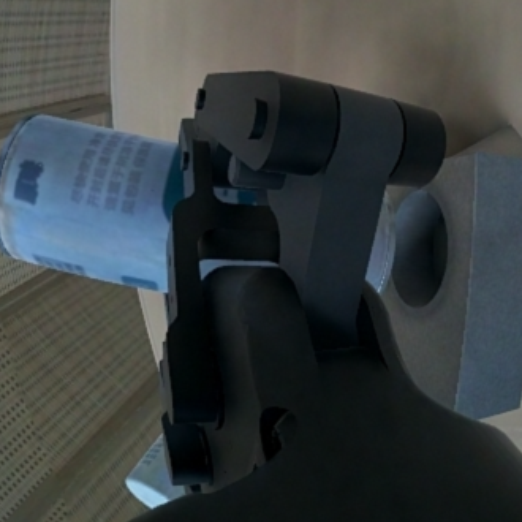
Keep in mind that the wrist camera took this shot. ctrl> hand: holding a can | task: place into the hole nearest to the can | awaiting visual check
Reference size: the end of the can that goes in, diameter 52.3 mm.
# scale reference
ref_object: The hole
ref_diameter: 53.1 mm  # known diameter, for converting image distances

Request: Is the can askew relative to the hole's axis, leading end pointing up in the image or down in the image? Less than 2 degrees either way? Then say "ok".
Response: down

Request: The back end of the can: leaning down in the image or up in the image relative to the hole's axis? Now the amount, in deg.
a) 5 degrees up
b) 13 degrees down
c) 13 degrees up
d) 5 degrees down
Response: a

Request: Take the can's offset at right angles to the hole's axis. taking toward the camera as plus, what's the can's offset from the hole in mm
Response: +13.8 mm

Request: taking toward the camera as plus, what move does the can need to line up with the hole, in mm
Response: -13.8 mm

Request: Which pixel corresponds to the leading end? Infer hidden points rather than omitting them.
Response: (365, 249)

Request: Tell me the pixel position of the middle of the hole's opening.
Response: (415, 249)

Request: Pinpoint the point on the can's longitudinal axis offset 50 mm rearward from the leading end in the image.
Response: (237, 229)

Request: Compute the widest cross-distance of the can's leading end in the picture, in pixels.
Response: 129 px

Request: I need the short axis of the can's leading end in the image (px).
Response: 52 px

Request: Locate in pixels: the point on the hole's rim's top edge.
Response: (416, 190)

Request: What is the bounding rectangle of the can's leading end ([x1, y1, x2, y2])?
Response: [342, 186, 396, 314]

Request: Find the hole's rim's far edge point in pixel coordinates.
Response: (389, 248)

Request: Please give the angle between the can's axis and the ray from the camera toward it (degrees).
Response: 67 degrees

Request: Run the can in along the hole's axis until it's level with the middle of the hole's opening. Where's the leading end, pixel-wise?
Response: (431, 251)

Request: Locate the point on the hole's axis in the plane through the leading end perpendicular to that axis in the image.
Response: (353, 247)
